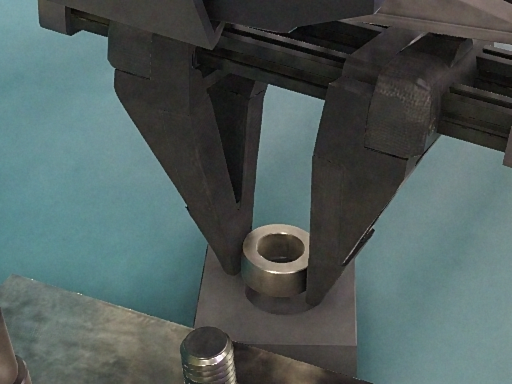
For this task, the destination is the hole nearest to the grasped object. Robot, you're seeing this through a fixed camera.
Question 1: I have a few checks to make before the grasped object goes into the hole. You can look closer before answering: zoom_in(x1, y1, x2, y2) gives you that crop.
zoom_in(190, 200, 350, 360)
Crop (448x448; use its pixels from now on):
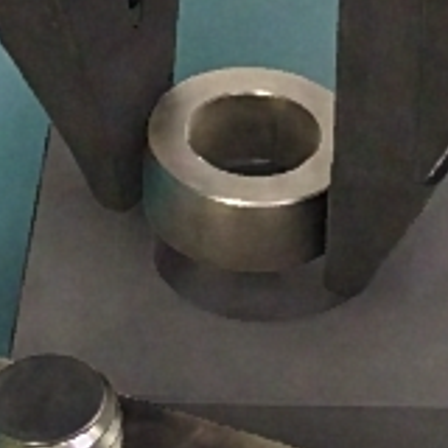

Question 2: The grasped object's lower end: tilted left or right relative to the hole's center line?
left

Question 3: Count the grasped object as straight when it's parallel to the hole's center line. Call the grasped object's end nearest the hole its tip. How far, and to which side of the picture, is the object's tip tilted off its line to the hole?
5° to the left

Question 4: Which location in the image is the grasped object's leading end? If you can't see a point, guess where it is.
(249, 201)

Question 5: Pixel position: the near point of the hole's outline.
(273, 322)

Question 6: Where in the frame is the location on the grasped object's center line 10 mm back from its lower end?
(253, 135)

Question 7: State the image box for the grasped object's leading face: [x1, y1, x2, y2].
[143, 134, 355, 273]

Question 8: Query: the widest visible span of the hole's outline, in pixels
236 px

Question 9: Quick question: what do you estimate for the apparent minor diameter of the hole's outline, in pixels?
159 px

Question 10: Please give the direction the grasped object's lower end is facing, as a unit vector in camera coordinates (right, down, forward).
[-0.03, 0.81, 0.59]

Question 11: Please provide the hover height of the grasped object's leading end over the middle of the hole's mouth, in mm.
5.6 mm

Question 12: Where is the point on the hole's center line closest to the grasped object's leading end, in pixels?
(267, 203)

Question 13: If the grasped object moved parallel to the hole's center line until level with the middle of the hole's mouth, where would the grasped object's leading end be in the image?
(250, 237)
